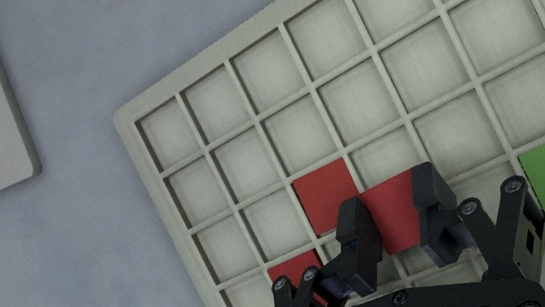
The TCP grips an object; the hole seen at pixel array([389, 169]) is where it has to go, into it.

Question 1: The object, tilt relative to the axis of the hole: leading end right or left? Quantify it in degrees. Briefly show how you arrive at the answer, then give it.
Leading end at (404, 209)
10 mm back along its center line: (396, 216)
If it were straight, that would be at (398, 215)
The difference has a component of 1.7 px left
At about 2.8 px/mm, that's 1.7 / 2.8 = 0.6 mm
Its back end leans asin(0.6 / 10) = 3° that way, so its leading end points right
Answer: right, 3°
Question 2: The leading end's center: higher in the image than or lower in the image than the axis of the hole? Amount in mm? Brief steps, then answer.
Leading end at (404, 209), hole at (389, 169)
Gap along the axis ≈ 14.7 mm
Pushed straight in, it lands at (412, 202)
Its miss has a component of 31.5 px down in the image
Scale that way ≈ 2.49 px/mm
Offset = 31.5 / 2.49 = 12.7 mm
Answer: lower, 12.7 mm
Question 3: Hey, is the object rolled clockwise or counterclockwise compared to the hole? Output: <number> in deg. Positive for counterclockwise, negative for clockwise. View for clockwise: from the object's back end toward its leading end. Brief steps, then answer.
Across its leading end, its midline runs from (388, 178) to (420, 240)
Matched to the hole, that would run from (389, 178) to (420, 240)
So it's rolled about 1° counterclockwise
Answer: 1
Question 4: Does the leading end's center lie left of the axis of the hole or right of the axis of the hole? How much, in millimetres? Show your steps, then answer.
Leading end at (404, 209), hole at (389, 169)
Gap along the axis ≈ 14.7 mm
Pushed straight in, it lands at (412, 202)
Its miss has a component of 23.4 px right
Scale that way ≈ 2.47 px/mm
Offset = 23.4 / 2.47 = 9.5 mm
Answer: right, 9.5 mm
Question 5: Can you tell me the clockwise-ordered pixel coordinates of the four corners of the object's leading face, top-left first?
(360, 193), (419, 163), (451, 227), (391, 253)
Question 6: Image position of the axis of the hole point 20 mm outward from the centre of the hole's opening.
(376, 176)
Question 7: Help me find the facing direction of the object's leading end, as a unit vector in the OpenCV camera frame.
[0.37, -0.22, 0.91]
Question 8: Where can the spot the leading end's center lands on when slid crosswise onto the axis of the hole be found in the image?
(380, 174)
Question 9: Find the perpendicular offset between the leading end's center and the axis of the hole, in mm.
15.8 mm
